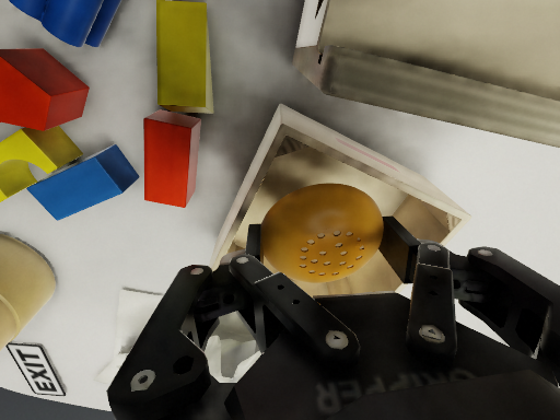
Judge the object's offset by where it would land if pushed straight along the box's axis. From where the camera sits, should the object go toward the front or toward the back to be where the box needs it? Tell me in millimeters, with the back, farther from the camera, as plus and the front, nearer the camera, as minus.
+24.7 mm
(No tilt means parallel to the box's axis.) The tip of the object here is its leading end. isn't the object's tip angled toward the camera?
yes
